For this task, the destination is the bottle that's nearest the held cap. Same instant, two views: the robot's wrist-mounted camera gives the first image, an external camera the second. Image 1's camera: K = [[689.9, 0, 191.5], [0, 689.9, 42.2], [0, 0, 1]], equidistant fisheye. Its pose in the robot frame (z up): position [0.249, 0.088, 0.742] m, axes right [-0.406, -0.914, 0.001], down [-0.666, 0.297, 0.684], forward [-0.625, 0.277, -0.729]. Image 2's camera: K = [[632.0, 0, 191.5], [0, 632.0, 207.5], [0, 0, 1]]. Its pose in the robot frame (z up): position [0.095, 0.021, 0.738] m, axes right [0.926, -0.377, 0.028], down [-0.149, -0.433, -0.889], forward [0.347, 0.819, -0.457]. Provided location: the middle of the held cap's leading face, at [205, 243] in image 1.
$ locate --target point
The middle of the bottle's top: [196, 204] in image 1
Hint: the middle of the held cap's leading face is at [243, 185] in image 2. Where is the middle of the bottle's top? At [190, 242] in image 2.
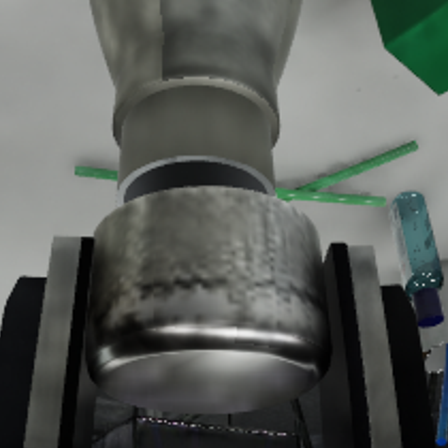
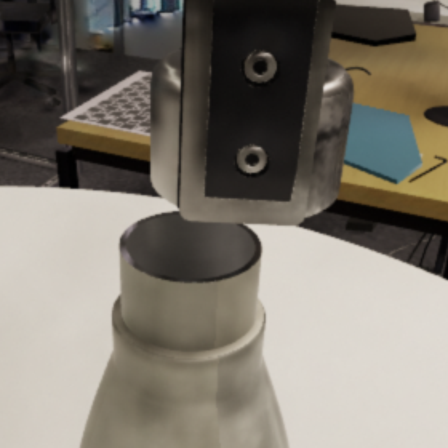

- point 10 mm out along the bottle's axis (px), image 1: [196, 247]
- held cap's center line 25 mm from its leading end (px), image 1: [206, 378]
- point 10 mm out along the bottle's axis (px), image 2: [191, 203]
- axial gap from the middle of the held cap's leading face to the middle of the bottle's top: 15.5 mm
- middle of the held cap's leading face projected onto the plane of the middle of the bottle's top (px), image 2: [239, 248]
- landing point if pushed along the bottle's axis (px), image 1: [204, 172]

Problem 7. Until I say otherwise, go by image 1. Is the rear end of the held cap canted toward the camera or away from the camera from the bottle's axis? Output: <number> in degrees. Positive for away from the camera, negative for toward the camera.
0
